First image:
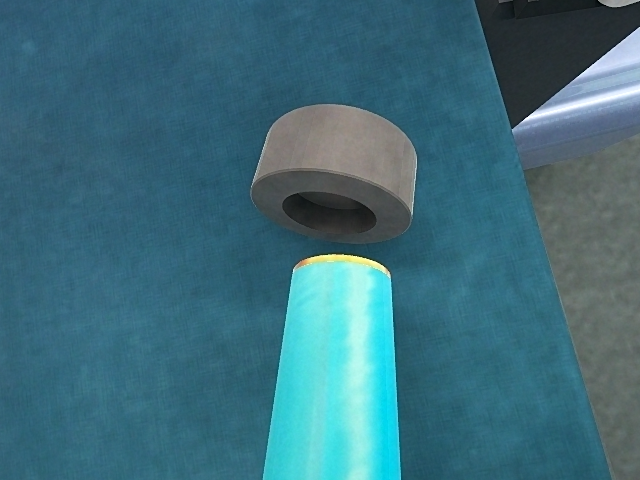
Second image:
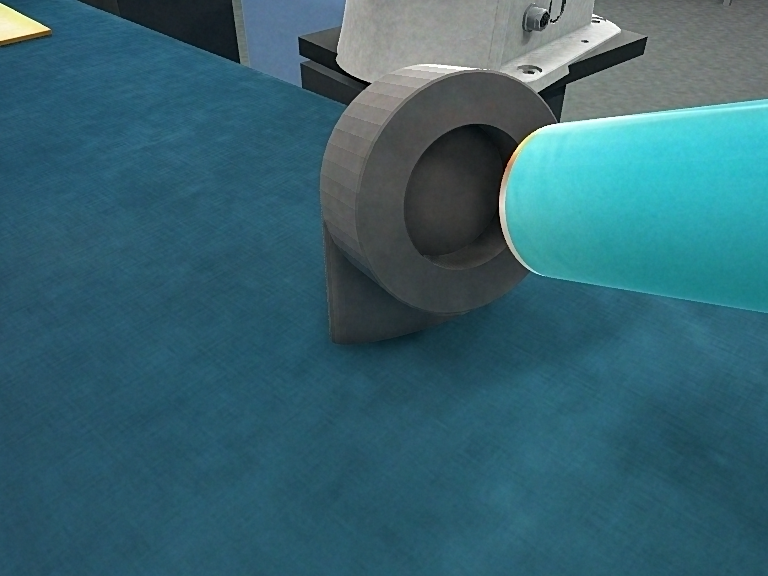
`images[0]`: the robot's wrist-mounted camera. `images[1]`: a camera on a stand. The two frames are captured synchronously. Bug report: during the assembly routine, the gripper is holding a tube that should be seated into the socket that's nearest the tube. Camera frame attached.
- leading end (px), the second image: [557, 201]
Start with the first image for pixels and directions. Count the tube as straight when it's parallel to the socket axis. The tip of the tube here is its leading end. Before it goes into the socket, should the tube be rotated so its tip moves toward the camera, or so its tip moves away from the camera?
It should be rotated so its tip moves toward the camera.
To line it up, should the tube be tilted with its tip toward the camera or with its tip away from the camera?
Tilt it 11° with its tip toward the camera.
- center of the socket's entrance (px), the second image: [469, 199]
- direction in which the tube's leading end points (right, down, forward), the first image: [0.08, -0.86, 0.49]
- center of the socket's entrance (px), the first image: [328, 216]
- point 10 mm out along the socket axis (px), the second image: [487, 206]
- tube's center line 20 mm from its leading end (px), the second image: [614, 202]
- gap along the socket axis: 28 mm
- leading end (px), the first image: [340, 275]
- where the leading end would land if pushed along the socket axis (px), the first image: [350, 216]
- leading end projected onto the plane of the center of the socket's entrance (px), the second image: [498, 181]
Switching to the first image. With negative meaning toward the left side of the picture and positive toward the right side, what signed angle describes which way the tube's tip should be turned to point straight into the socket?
+6°
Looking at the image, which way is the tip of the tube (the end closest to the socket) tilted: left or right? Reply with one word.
left
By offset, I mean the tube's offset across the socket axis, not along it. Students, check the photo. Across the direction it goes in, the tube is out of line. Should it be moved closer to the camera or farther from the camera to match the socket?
Farther
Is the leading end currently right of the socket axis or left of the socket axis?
right
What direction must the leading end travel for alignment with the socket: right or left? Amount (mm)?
10 mm left
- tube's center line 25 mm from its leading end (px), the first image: [338, 335]
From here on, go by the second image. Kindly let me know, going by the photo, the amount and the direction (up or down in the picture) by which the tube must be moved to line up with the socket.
Down, 8 mm
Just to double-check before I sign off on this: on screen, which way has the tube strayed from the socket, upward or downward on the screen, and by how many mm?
Upward, 8 mm
